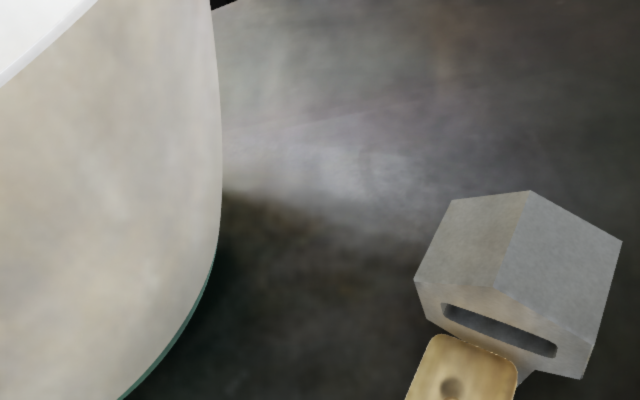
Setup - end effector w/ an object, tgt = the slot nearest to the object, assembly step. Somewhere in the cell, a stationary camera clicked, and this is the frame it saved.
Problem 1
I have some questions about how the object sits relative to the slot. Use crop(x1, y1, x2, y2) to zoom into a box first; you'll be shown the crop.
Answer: crop(380, 170, 610, 400)
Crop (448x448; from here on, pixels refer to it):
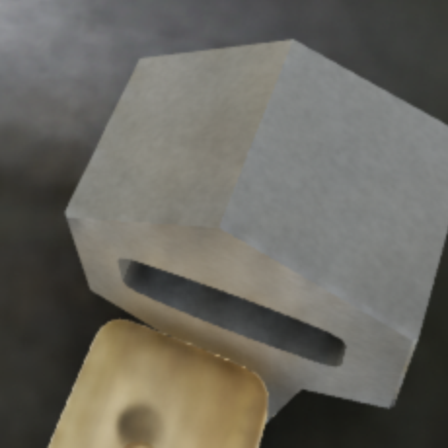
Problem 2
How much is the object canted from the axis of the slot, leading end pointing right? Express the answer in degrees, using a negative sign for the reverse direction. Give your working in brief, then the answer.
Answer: Leading end at (187, 348)
10 mm back along its center line: (163, 411)
If it were straight, that would be at (162, 410)
The difference has a component of 1.3 px right
At about 7.56 px/mm, that's 1.3 / 7.56 = 0.2 mm
Its tail end leans asin(0.2 / 10) = 1° that way, so its leading end points left
Answer: -1
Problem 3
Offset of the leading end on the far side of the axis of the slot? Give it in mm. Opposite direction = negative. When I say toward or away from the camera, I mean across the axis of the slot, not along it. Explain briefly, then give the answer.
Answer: Leading end at (187, 348), slot at (224, 311)
Gap along the axis ≈ 1.0 mm
Pushed straight in, it lands at (189, 342)
Its miss has a component of 43.2 px away from the camera
Scale that way ≈ 2.36 px/mm
Offset = 43.2 / 2.36 = 18.3 mm
Answer: 18.3
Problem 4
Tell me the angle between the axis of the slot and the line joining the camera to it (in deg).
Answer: 69°
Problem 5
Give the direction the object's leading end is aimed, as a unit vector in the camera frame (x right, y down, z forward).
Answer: [0.48, -0.77, 0.42]
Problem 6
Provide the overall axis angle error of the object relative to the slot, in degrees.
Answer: 1°
